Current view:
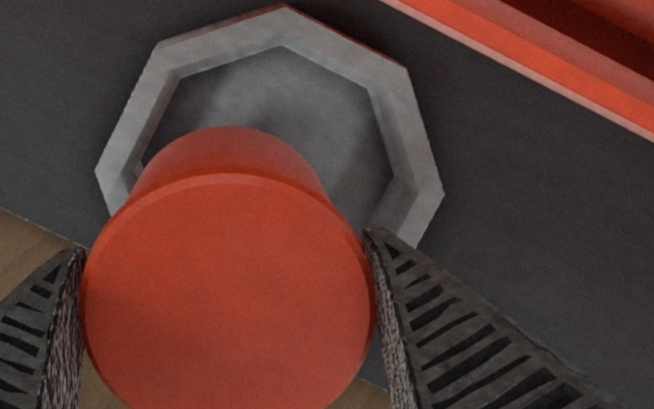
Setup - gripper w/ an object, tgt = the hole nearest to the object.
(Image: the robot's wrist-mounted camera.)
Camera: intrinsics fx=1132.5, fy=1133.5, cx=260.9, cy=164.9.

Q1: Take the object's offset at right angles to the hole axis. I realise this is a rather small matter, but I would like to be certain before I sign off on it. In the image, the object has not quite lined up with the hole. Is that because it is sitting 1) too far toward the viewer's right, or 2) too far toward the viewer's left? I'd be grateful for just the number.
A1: 2

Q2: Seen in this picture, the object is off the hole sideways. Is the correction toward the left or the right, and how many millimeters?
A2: Toward the right, 7 mm

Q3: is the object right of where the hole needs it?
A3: no

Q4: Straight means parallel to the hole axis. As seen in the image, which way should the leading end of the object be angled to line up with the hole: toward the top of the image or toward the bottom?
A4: bottom

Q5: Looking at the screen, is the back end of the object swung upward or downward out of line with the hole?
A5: downward

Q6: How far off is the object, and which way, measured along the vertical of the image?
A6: 5 mm toward the bottom

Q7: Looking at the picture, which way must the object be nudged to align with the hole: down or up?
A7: Up
